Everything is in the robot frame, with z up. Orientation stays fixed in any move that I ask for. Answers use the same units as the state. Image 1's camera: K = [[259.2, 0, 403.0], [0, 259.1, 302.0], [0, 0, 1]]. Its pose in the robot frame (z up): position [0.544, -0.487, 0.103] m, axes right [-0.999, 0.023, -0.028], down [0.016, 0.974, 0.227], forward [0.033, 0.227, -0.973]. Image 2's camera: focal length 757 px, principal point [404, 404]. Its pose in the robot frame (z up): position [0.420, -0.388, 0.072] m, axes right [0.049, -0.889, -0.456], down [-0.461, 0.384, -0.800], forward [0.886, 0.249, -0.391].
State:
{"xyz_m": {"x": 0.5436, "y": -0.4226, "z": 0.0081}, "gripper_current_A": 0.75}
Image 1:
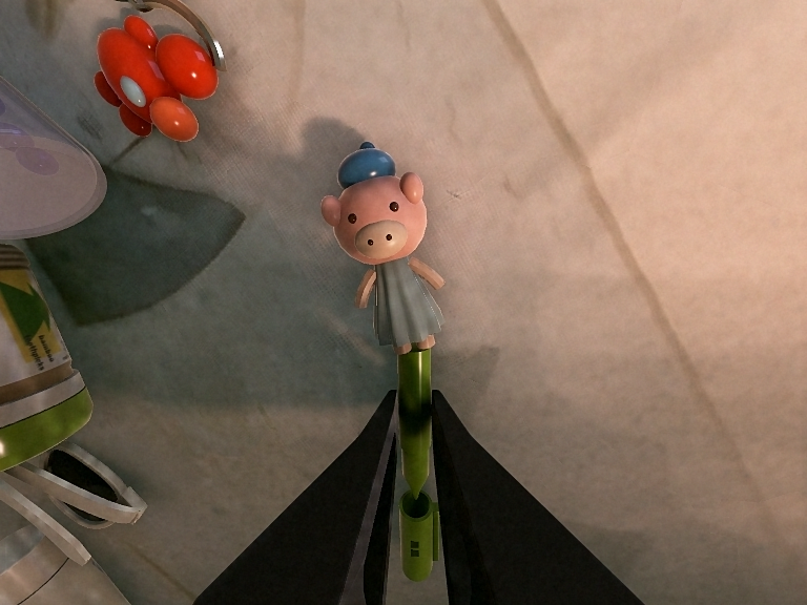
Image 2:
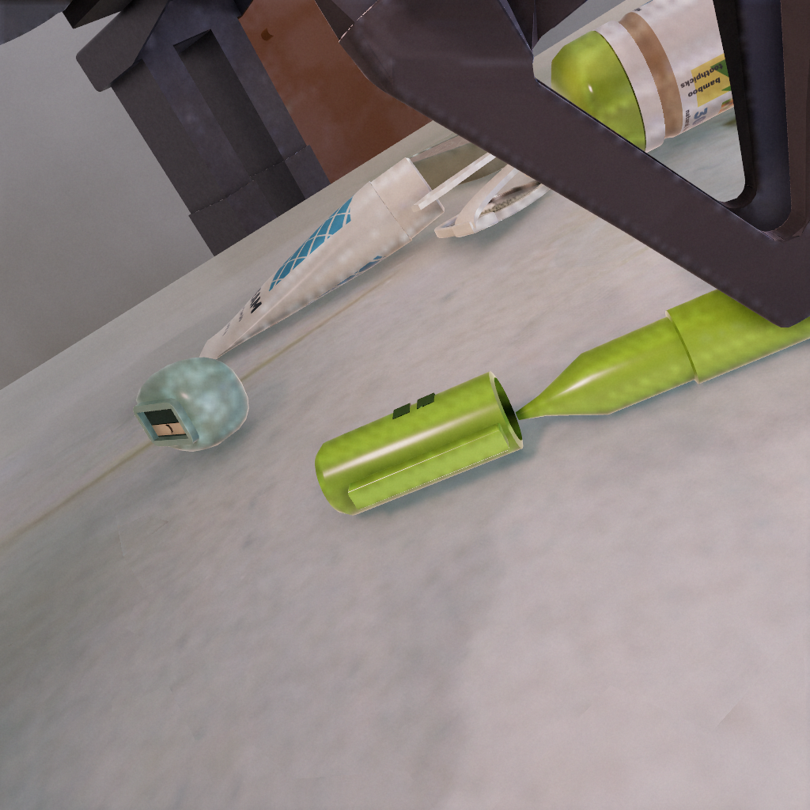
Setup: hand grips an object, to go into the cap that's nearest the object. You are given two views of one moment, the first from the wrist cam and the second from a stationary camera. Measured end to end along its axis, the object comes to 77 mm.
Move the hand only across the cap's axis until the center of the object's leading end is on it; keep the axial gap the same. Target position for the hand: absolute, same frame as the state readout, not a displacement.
{"x": 0.5437, "y": -0.4226, "z": 0.0102}
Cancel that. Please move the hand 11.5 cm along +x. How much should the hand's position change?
{"x": 0.1150, "y": 0.0000, "z": 0.0000}
